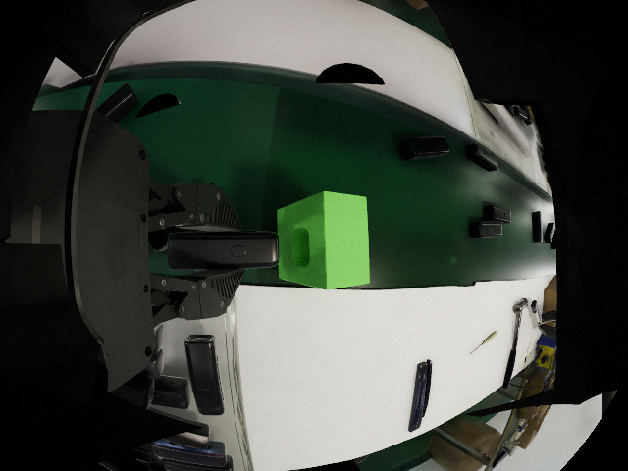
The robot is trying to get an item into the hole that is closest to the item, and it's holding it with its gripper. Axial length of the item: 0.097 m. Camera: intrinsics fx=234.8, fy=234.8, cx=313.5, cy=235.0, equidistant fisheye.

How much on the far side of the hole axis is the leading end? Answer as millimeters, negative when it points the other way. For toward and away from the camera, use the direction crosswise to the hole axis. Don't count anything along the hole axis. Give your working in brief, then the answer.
Leading end at (276, 248), hole at (299, 247)
Gap along the axis ≈ 16.7 mm
Pushed straight in, it lands at (292, 247)
Its miss has a component of 7.5 px to the far side
Scale that way ≈ 0.49 px/mm
Offset = 7.5 / 0.49 = 15.3 mm
So: 15.3

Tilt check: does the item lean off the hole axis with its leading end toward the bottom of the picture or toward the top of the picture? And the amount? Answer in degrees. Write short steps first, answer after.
Leading end at (276, 248)
50 mm back along its center line: (221, 249)
If it were straight, that would be at (222, 249)
The difference has a component of 0.3 px toward the bottom of the picture
At about 1.16 px/mm, that's 0.3 / 1.16 = 0.3 mm
Its tail end leans asin(0.3 / 50) = 0° that way
So: 0°

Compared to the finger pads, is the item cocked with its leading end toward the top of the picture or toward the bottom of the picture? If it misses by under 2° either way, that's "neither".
neither

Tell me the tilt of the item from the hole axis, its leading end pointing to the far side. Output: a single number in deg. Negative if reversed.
-9
